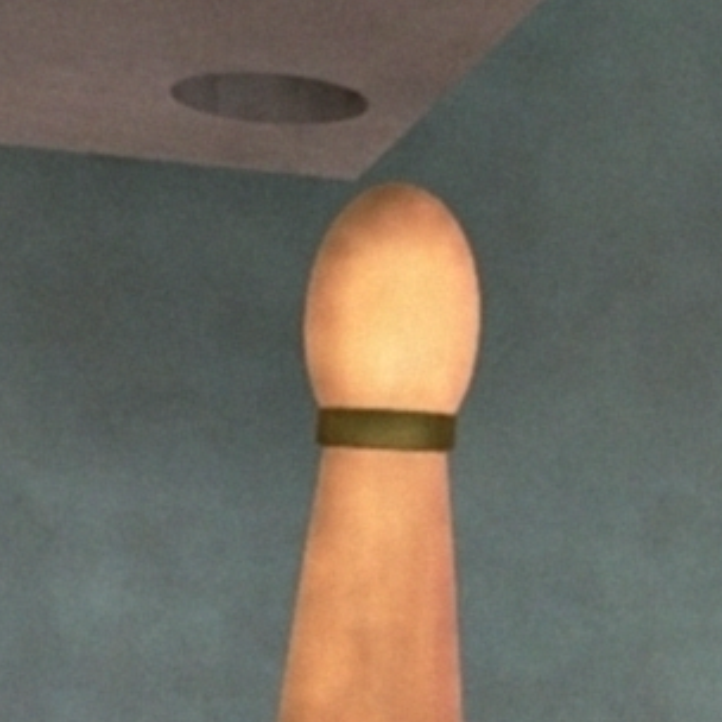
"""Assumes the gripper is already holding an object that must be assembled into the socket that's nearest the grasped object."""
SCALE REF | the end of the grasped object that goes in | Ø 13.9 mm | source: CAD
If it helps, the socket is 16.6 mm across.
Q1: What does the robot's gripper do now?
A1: Swing the object's tail end 4° toward the camera, pivoting on its leading end. Shift the object 11 mm left and 7 mm away from the camera. Then push it straight in.
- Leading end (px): (399, 185)
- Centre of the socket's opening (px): (269, 99)
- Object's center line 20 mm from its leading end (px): (385, 437)
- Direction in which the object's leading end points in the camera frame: [0.06, -1.00, -0.01]
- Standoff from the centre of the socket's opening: 8 mm
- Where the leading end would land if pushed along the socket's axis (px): (405, 84)
